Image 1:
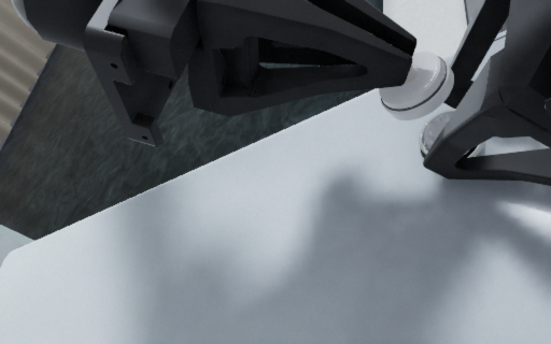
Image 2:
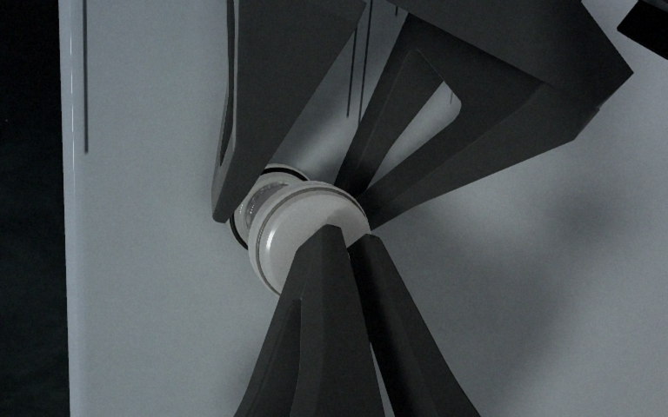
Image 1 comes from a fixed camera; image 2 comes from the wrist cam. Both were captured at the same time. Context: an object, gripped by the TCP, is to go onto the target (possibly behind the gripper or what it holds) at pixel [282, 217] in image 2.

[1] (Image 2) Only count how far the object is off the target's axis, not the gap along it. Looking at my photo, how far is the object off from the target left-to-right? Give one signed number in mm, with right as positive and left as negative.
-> -1.4 mm

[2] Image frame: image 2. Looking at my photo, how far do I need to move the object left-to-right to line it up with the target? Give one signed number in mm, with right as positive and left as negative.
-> +1.4 mm

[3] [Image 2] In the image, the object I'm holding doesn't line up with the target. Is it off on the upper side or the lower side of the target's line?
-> upper
